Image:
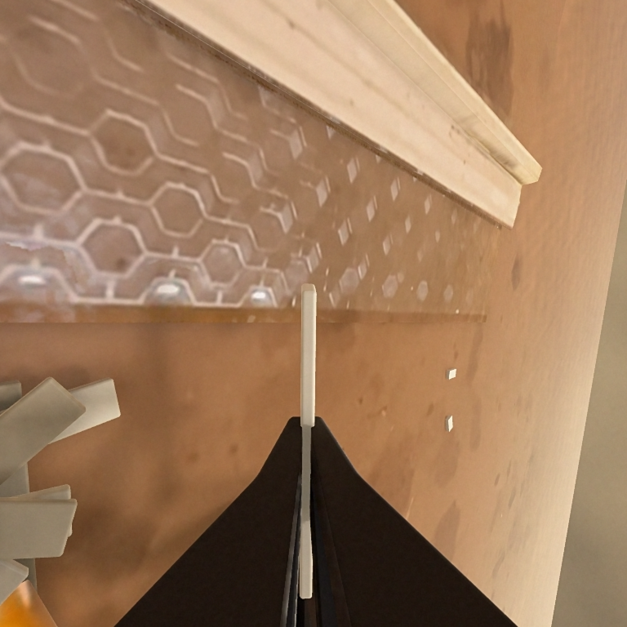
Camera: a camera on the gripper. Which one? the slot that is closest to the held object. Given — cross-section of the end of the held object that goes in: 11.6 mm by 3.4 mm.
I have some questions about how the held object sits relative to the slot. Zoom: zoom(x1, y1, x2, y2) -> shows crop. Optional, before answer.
zoom(130, 387, 370, 627)
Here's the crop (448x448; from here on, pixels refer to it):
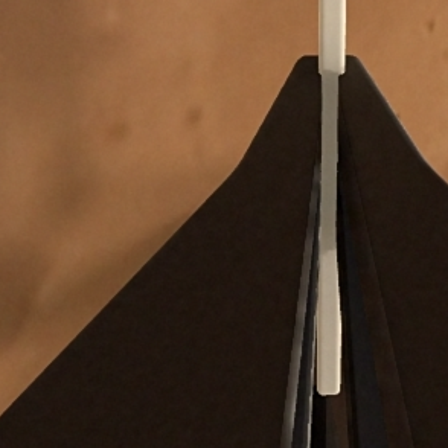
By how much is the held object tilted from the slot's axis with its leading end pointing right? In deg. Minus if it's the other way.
0
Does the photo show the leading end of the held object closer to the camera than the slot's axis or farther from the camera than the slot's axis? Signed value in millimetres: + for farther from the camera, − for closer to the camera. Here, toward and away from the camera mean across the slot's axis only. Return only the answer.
-3
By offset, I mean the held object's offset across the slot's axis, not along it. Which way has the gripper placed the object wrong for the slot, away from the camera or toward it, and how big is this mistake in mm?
Toward the camera, 3 mm.
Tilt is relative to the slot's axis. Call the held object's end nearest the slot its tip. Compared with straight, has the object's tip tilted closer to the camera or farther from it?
Farther from the camera.
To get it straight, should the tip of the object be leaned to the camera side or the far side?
Lean it 3° to the camera side.
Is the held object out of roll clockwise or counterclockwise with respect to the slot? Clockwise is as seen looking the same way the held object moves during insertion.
clockwise
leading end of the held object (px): [327, 363]
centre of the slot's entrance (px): [316, 422]
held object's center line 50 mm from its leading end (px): [331, 67]
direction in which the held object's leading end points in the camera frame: [-0.01, 0.98, 0.22]
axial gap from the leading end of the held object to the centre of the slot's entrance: 14 mm
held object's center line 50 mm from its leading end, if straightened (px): [334, 59]
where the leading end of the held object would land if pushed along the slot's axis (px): [326, 438]
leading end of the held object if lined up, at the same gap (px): [318, 348]
